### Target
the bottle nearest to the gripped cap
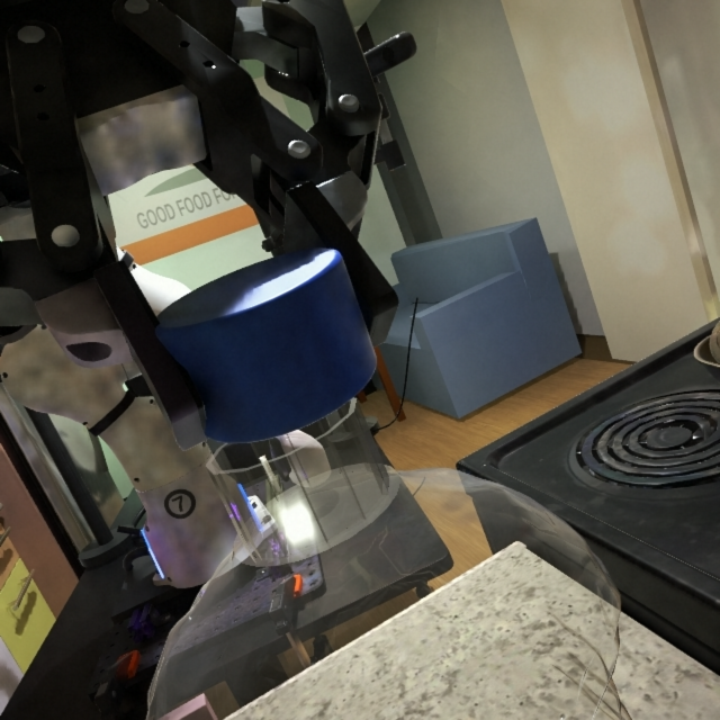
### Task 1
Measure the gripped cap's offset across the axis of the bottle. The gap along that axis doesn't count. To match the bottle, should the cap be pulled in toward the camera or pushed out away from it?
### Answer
Pulled in
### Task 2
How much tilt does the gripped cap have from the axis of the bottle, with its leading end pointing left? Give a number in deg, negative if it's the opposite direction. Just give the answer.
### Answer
0
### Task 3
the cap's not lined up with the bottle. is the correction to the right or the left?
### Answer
to the left
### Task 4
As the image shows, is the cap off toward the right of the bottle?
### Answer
Yes
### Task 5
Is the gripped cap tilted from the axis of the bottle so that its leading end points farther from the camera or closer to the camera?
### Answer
farther
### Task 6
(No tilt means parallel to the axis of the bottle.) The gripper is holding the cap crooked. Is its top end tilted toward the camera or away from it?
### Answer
toward
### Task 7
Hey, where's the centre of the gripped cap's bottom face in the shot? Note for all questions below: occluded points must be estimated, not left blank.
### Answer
(289,391)
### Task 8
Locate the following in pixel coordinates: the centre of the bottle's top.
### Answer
(282,431)
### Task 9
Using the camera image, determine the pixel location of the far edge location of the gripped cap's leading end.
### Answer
(276,363)
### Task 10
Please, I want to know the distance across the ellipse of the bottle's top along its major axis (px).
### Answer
164
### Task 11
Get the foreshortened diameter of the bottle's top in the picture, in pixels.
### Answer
43
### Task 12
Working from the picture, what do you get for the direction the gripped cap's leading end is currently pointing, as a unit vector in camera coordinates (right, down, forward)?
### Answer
[0.32, 0.87, 0.37]
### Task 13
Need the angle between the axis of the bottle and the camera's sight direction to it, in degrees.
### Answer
75
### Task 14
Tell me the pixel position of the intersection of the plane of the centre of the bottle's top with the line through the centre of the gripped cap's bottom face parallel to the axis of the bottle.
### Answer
(302,419)
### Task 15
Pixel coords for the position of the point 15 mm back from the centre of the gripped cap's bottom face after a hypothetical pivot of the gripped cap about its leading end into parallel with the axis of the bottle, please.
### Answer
(263,330)
